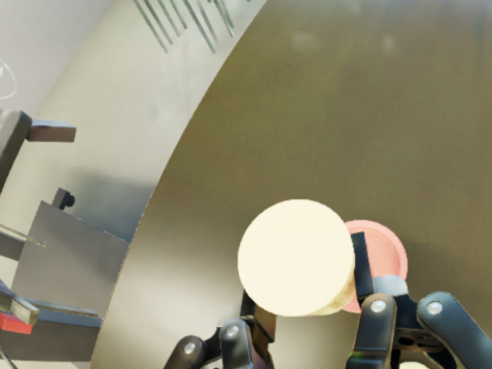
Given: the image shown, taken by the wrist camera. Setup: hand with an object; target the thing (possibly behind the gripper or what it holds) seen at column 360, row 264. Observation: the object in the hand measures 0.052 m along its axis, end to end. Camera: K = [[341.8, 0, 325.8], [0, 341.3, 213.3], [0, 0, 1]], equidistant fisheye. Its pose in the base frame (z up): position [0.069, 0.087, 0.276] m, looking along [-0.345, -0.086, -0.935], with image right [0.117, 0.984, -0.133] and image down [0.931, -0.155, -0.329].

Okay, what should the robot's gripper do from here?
Swing the object's top 5° right, pivoting on its leading end. Shift the object 18.9 mm right and 10.4 mm up in the image. Then slide it straight in.
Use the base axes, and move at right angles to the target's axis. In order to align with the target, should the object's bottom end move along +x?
no
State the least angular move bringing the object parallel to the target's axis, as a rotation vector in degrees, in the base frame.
[-4, 2, 0]
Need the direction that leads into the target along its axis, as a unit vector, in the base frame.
[0.00, 0.00, -1.00]
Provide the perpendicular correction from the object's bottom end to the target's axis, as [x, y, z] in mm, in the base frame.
[-8.1, 20.0, 0.0]
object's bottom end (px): [322, 279]
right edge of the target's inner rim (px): [400, 263]
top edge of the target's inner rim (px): [359, 226]
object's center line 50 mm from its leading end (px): [293, 256]
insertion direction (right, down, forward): [0.13, 0.33, 0.93]
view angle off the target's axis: 11°
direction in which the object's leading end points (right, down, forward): [0.21, 0.35, 0.91]
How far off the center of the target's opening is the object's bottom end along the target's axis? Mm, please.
Can't tell exactly from nearly end-on: probably 5 to 26 mm. A look from the side would help.
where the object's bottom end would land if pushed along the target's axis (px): [327, 283]
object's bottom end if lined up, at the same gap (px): [358, 258]
